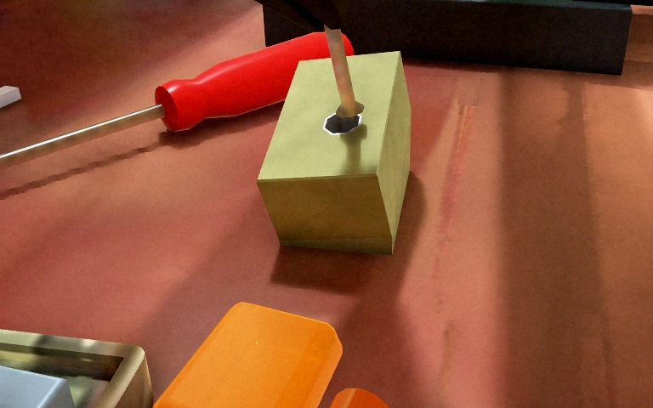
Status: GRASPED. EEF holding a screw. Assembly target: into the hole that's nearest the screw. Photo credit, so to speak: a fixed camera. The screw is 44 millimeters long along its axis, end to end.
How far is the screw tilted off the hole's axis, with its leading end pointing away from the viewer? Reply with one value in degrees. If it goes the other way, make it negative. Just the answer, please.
-13
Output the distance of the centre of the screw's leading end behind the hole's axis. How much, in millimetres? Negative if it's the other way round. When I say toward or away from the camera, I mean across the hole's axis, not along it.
-2.2
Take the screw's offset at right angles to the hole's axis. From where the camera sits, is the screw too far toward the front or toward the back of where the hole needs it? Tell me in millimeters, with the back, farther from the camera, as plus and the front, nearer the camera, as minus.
-2.2 mm
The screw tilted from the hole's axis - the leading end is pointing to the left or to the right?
left
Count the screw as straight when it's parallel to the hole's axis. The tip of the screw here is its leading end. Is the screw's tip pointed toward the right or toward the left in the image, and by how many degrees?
Toward the left, 2°
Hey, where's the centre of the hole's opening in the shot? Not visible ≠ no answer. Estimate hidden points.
[342, 122]
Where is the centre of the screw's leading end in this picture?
[350, 114]
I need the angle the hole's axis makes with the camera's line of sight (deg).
54
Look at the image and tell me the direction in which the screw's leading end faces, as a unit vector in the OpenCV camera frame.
[0.21, 0.85, 0.49]
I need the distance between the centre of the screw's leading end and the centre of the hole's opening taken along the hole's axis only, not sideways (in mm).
3.4
